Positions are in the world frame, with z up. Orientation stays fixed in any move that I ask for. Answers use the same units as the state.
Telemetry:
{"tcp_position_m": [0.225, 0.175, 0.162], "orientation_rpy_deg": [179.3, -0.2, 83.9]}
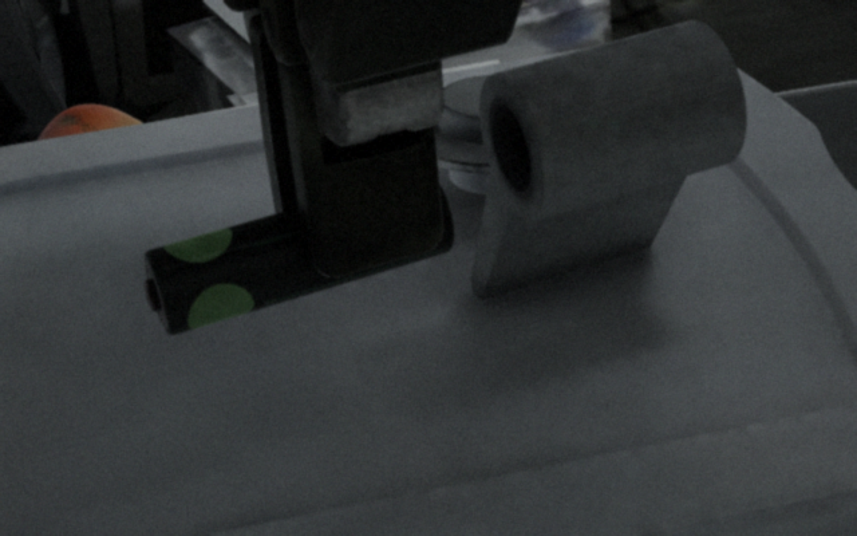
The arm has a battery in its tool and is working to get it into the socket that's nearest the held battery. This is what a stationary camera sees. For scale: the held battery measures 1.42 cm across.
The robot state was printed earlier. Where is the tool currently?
[0.225, 0.175, 0.162]
